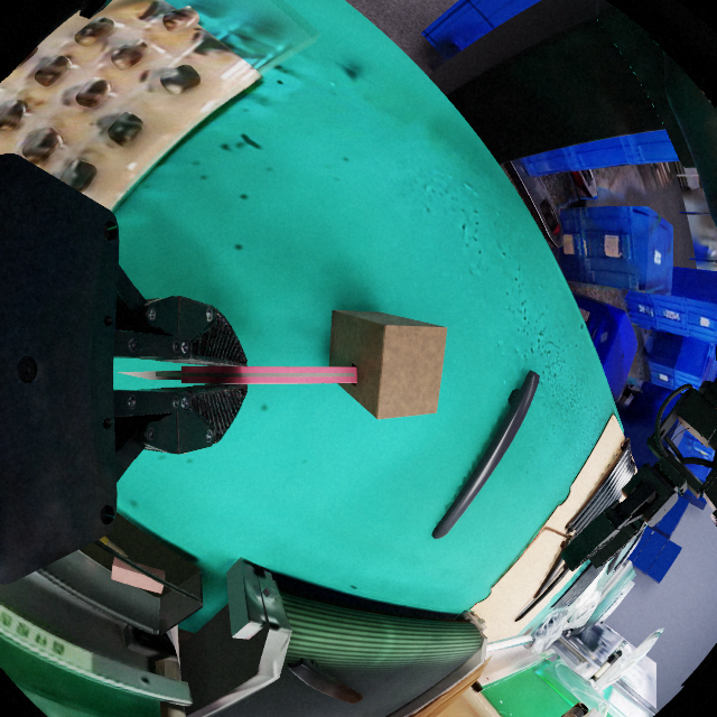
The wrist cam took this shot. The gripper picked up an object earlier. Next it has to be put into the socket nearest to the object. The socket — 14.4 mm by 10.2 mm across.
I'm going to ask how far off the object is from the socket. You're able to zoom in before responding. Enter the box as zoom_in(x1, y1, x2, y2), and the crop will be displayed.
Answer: zoom_in(250, 340, 370, 460)
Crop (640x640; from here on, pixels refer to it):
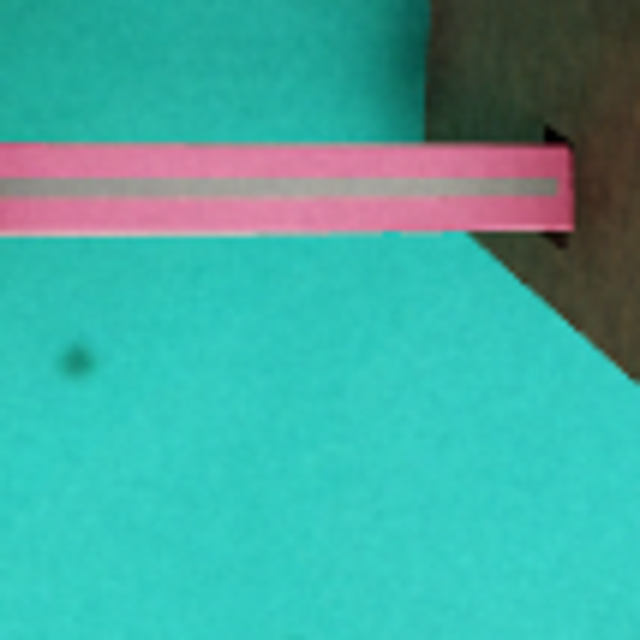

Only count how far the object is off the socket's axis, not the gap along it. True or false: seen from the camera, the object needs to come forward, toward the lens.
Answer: False

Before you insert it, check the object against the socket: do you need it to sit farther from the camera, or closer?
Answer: Farther
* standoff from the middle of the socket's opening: 0.9 mm
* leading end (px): x=564, y=187
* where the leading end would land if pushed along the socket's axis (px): x=571, y=187
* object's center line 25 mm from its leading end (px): x=367, y=189

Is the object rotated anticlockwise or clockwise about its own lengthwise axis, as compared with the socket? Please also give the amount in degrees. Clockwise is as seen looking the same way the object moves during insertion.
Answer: Unclear from this view: somewhere between 3° anticlockwise and 37° anticlockwise. I'd look again from closer, or from another side.
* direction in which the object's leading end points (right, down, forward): [0.93, 0.01, 0.37]
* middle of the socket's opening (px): x=555, y=188
